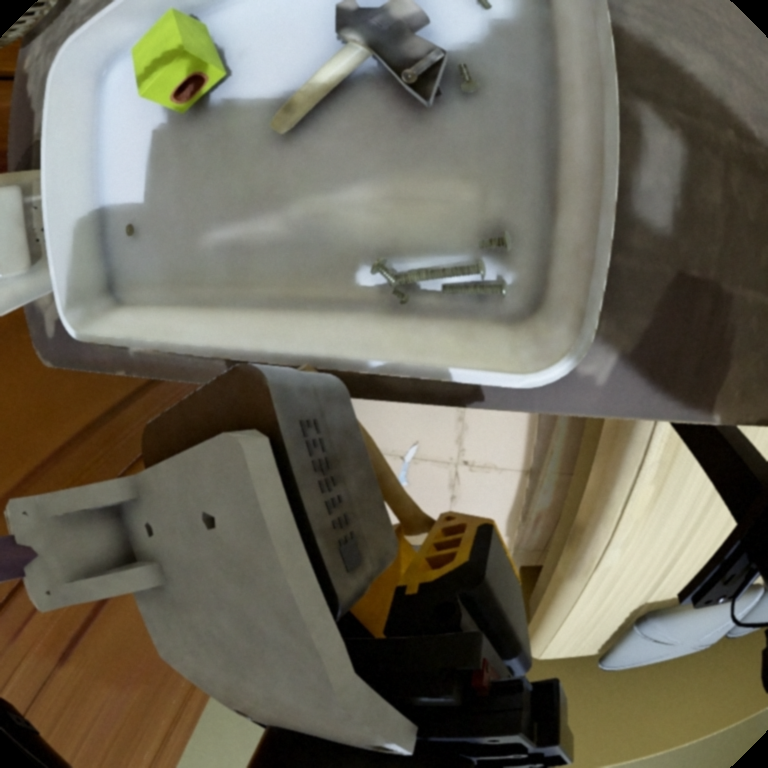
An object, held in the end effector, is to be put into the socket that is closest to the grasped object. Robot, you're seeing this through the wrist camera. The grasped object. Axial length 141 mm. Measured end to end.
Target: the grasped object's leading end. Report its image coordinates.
(300,368)
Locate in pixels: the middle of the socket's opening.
(188,88)
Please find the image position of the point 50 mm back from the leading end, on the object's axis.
(380,476)
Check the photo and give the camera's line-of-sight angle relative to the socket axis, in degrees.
40.4°
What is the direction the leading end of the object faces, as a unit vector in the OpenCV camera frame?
[-0.49, -0.78, -0.39]
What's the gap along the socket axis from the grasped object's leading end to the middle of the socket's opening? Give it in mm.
124.5 mm
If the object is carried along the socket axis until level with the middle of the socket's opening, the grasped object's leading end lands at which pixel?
(190,93)
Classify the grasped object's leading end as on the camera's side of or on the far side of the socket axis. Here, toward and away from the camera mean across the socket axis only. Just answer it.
Far side
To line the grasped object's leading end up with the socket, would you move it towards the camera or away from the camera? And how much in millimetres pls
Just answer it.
Towards, 3.6 mm
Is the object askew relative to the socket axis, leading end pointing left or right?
Left
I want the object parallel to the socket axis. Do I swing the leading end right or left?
Right
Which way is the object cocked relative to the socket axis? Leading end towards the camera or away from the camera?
Towards
